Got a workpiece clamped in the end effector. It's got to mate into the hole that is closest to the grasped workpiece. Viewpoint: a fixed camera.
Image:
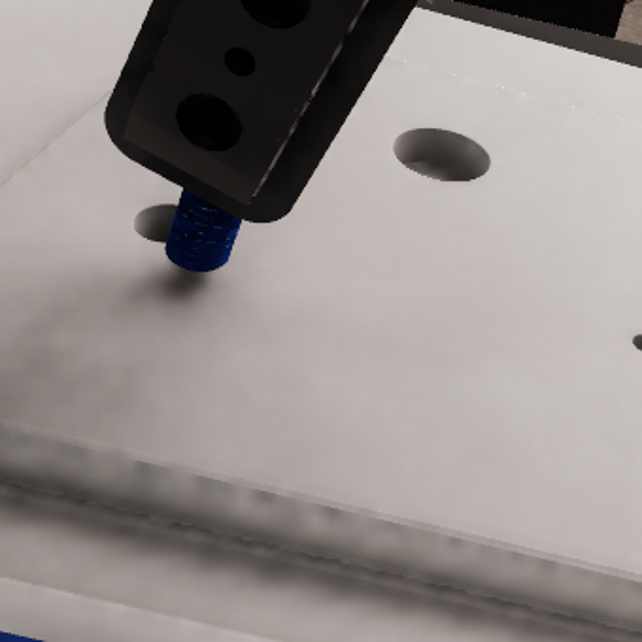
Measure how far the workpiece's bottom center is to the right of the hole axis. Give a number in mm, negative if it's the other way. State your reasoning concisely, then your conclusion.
Bottom at [197, 253], hole at [168, 222]
Gap along the axis ≈ 3.3 mm
Pushed straight in, it lands at [195, 273]
Its miss has a component of 31.0 px right
Scale that way ≈ 7.89 px/mm
Offset = 31.0 / 7.89 = 3.9 mm
Final answer: 3.9

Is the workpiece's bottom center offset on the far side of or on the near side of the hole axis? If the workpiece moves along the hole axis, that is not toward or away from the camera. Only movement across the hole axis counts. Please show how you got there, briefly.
Bottom at [197, 253], hole at [168, 222]
Gap along the axis ≈ 3.3 mm
Pushed straight in, it lands at [195, 273]
Its miss has a component of 49.6 px to the near side
Scale that way ≈ 4.51 px/mm
Offset = 49.6 / 4.51 = 11.0 mm
Final answer: near side

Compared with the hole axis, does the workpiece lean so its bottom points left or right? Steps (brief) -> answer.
Bottom at [197, 253]
10 mm back along its center line: [215, 195]
If it were straight, that would be at [202, 190]
The difference has a component of 13.6 px right
At about 8.46 px/mm, that's 13.6 / 8.46 = 1.6 mm
Its rear end leans asin(1.6 / 10) = 9° that way, so its bottom points left
Final answer: left

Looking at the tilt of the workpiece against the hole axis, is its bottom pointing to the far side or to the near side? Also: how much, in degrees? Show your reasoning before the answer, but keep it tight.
Bottom at [197, 253]
10 mm back along its center line: [215, 195]
If it were straight, that would be at [202, 190]
The difference has a component of 3.4 px to the near side
At about 4.52 px/mm, that's 3.4 / 4.52 = 0.8 mm
Its rear end leans asin(0.8 / 10) = 5° that way, so its bottom points to the far side
Final answer: far side, 5 degrees

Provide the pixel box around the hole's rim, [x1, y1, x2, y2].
[133, 204, 201, 242]

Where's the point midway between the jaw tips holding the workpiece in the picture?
[253, 88]

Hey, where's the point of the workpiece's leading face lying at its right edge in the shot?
[228, 258]

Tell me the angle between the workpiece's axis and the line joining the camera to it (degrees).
49 degrees

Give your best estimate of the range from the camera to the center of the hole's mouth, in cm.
14.7 cm
